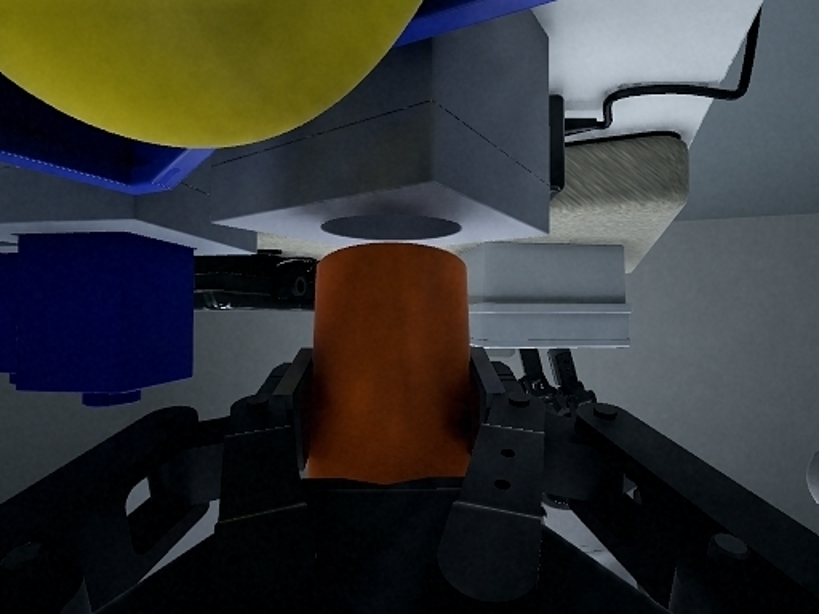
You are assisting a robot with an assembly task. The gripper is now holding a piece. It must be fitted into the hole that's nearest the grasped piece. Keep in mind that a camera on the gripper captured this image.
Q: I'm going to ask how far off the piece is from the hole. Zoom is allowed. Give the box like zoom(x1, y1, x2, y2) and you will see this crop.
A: zoom(170, 140, 630, 600)
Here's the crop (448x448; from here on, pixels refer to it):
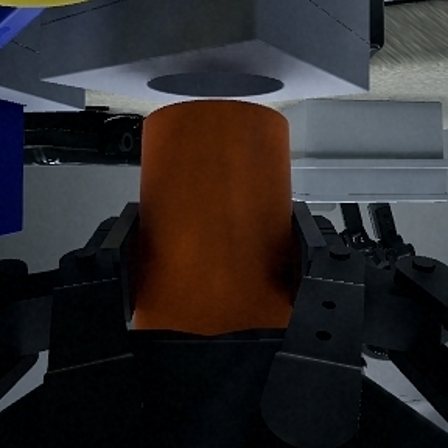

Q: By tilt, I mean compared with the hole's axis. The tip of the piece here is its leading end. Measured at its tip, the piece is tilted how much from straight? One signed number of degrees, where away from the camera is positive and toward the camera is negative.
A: +14°

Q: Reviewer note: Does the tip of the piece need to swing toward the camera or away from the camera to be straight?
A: The tip needs to swing 14° toward the camera.

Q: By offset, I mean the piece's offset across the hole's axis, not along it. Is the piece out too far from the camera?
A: No

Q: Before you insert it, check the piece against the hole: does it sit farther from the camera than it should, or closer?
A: Closer
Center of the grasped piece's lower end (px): (216, 126)
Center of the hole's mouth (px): (215, 86)
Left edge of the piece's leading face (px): (143, 126)
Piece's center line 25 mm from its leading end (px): (216, 200)
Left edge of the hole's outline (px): (147, 86)
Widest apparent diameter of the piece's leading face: 146 px
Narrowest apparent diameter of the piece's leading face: 49 px
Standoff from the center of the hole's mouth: 18 mm
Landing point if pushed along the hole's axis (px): (216, 74)
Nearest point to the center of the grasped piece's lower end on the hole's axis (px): (215, 132)
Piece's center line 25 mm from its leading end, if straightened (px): (216, 201)
